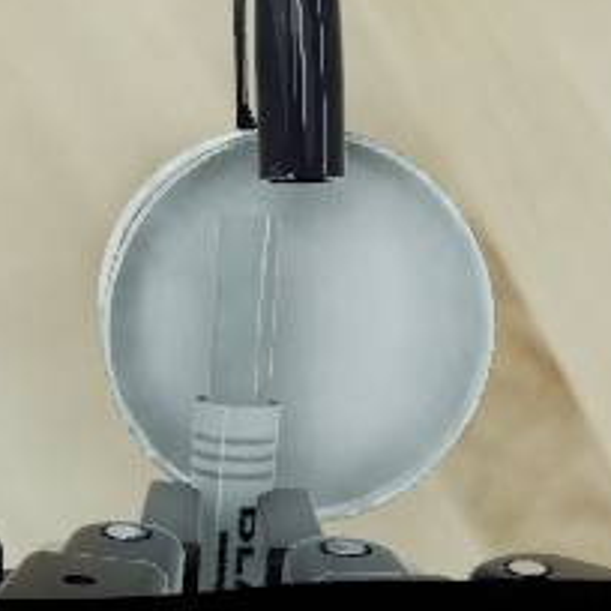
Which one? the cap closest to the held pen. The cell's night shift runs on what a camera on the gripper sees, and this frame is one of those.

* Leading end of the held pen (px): (249, 216)
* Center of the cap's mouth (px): (302, 180)
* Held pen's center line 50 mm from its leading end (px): (226, 557)
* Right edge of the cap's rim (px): (338, 179)
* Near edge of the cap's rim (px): (302, 177)
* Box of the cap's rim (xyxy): [266, 177, 337, 182]
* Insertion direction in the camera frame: [-0.01, -1.00, 0.05]
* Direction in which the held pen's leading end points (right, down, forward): [0.06, -1.00, 0.06]
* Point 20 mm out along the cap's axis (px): (303, 319)
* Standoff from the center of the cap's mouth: 5.1 mm
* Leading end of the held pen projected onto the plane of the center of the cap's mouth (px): (248, 180)
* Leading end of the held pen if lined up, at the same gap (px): (302, 215)

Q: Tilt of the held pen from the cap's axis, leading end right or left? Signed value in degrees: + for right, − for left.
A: +4.0

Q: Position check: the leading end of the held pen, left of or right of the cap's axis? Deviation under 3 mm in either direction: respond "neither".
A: Left

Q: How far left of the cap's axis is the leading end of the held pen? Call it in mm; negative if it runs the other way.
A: +7.7

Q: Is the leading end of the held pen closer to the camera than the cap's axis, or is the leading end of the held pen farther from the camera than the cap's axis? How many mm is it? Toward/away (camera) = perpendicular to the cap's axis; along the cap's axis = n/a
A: Can't tell exactly from this view: probably between 6.0 mm closer and 18.0 mm farther. I'd look again from closer, or from another side.
